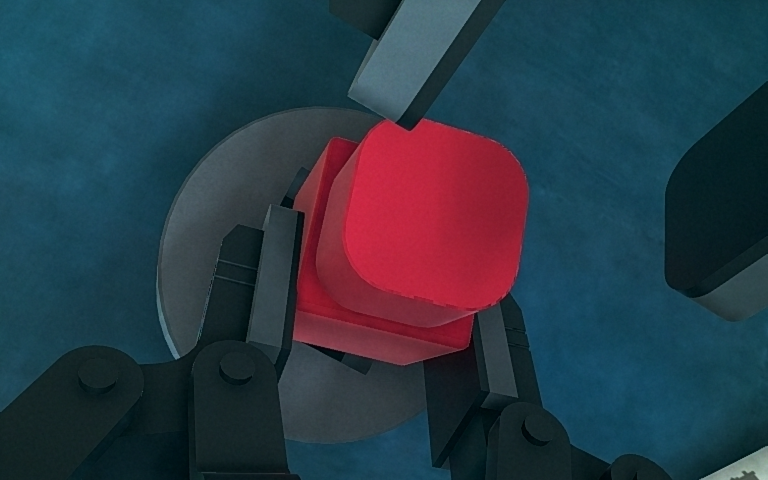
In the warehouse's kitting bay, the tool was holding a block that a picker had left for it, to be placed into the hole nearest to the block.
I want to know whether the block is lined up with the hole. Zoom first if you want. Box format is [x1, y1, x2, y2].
[100, 60, 520, 480]
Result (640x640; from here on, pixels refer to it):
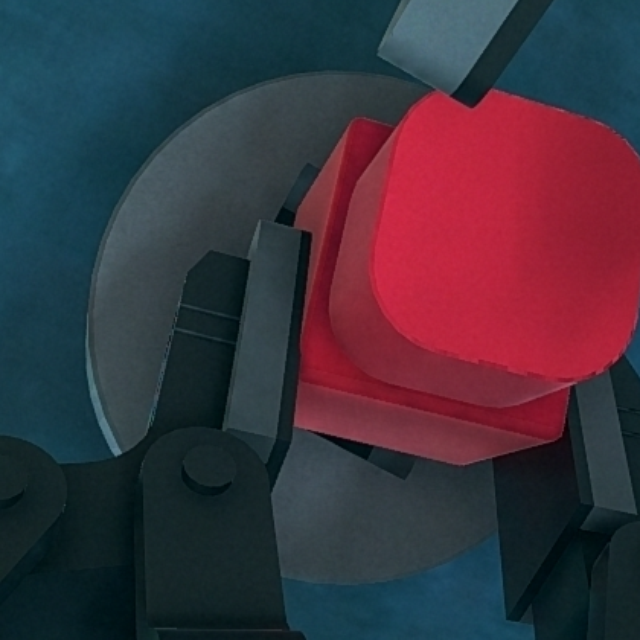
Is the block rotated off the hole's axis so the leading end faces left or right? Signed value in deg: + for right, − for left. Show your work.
Leading end at (382, 333)
50 mm back along its center line: (493, 248)
If it were straight, that would be at (495, 292)
The difference has a component of 0.7 px left
At about 9.17 px/mm, that's 0.7 / 9.17 = 0.1 mm
Its tail end leans asin(0.1 / 50) = 0° that way
So: 0
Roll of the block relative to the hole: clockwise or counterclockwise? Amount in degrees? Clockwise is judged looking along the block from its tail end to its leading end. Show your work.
Across its leading end, its midline runs from (274, 306) to (486, 360)
Matched to the hole, that would run from (283, 281) to (478, 384)
So it's rolled about 14° counterclockwise
So: Counterclockwise, 14°
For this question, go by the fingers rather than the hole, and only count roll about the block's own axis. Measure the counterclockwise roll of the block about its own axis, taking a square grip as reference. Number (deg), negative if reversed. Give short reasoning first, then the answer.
Across its leading end, its midline runs from (274, 306) to (486, 360)
Square in the fingers, that would run from (274, 308) to (486, 358)
So it's rolled about 1° clockwise
So: -1
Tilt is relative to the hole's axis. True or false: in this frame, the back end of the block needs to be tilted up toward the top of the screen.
False
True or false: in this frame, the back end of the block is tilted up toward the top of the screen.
True
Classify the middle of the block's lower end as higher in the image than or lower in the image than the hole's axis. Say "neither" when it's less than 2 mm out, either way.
Lower
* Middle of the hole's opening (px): (355, 320)
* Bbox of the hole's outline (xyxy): [192, 161, 506, 481]
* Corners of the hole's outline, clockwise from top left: (306, 161), (506, 274), (405, 481), (192, 370)
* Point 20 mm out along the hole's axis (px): (388, 305)
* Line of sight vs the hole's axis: 13°
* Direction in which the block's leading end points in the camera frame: [-0.27, 0.22, 0.94]
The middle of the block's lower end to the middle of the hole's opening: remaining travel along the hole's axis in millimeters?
Can't tell exactly from nearly end-on: about 0 to 10 mm. A side view would help.
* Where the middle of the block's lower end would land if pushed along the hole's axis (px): (372, 337)
